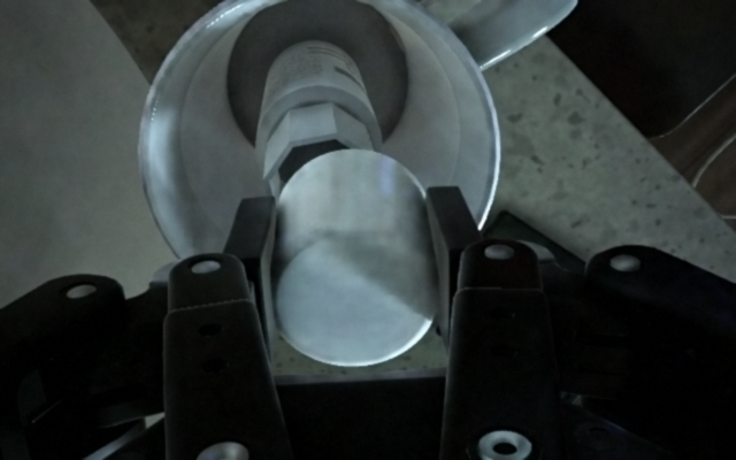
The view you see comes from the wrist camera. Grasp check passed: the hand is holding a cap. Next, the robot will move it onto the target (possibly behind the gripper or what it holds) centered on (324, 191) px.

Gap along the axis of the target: 10.7 mm
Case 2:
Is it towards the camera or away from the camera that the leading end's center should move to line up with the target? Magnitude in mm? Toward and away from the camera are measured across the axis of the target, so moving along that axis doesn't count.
Towards, 3.3 mm
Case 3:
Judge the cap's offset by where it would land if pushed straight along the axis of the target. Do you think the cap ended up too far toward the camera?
No
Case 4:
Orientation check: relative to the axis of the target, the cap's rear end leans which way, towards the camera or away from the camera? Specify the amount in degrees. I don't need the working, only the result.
Away, 6.3°
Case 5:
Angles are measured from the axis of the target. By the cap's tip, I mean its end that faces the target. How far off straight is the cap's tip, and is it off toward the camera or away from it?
6.3°, toward the camera
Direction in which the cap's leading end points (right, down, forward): [-0.03, -0.48, 0.88]
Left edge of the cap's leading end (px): (278, 225)
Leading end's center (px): (353, 216)
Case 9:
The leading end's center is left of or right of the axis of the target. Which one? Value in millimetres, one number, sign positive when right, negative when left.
5.6
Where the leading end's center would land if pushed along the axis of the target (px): (349, 200)
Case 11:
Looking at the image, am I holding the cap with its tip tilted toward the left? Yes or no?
No
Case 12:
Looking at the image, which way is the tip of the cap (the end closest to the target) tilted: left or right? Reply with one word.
right
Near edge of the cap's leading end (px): (341, 147)
